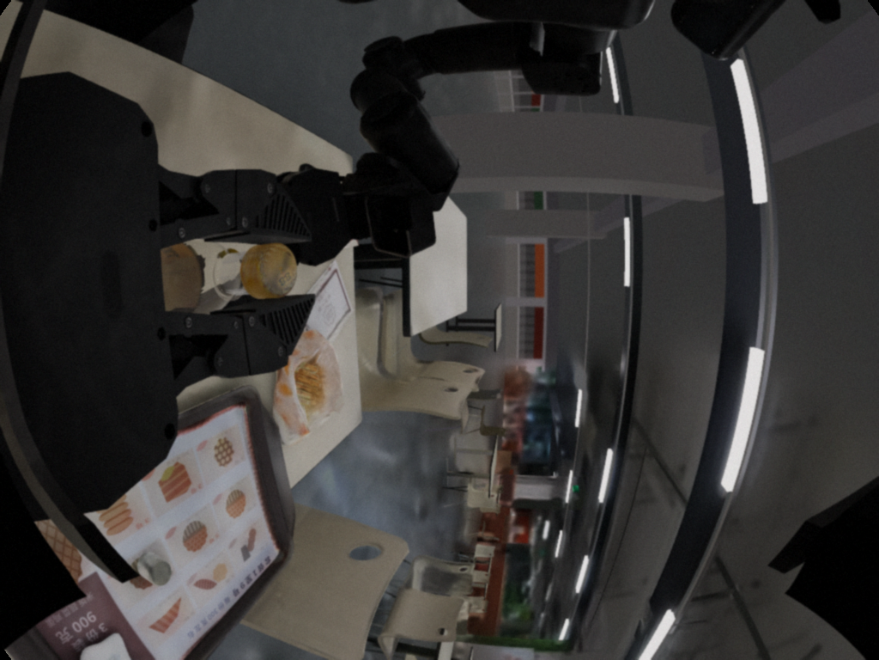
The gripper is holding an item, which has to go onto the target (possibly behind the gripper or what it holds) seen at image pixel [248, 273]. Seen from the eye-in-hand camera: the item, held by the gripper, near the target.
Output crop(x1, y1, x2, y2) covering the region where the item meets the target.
crop(220, 230, 320, 330)
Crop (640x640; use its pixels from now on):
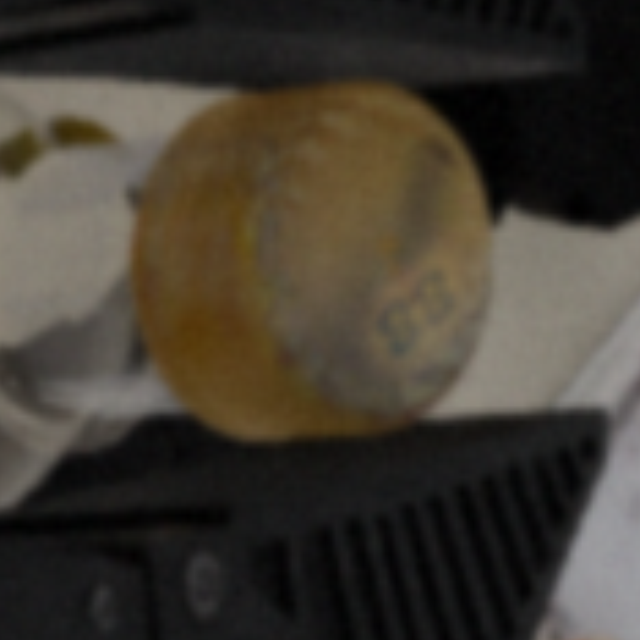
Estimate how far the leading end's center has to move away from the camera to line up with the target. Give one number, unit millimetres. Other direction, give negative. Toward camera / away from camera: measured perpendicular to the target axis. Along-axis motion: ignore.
0
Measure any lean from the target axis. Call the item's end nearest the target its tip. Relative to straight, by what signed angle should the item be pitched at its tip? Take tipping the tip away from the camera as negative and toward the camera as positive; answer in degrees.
+9.0°
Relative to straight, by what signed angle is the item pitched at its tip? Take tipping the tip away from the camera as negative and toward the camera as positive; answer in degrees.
-9.0°
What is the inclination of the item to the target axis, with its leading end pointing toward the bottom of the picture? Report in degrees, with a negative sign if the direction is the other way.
-0.5
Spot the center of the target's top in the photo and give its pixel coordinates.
(182, 274)
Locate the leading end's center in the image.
(258, 266)
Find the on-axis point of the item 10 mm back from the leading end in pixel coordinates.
(331, 260)
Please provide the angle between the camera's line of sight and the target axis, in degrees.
48.5
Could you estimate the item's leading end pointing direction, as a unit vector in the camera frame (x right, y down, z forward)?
[-0.93, -0.04, 0.36]
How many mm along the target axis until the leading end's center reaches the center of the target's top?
10 mm
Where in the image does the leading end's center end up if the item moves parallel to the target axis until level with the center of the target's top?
(179, 275)
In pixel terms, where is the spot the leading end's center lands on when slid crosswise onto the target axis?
(260, 266)
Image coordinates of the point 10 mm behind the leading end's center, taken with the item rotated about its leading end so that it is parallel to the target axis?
(343, 257)
